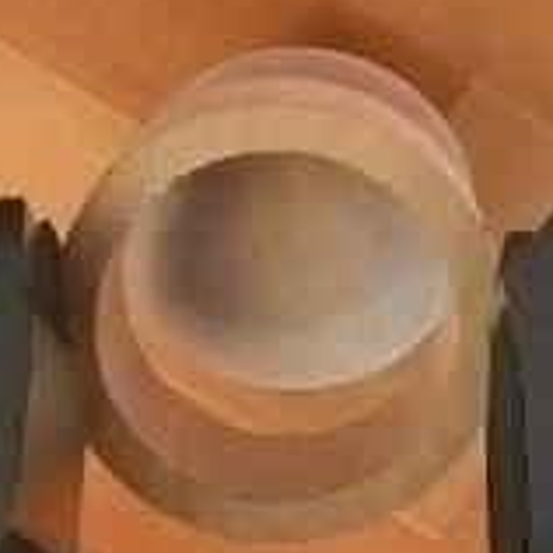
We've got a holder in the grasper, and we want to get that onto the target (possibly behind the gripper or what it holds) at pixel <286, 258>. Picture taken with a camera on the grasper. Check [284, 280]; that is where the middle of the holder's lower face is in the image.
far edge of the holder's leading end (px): [252, 473]
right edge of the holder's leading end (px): [487, 314]
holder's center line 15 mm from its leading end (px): [277, 328]
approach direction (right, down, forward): [0.01, -0.15, 0.99]
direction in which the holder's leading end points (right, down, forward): [0.01, -0.15, 0.99]
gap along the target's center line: 9 mm
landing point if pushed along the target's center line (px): [288, 256]
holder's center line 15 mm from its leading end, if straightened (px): [277, 326]
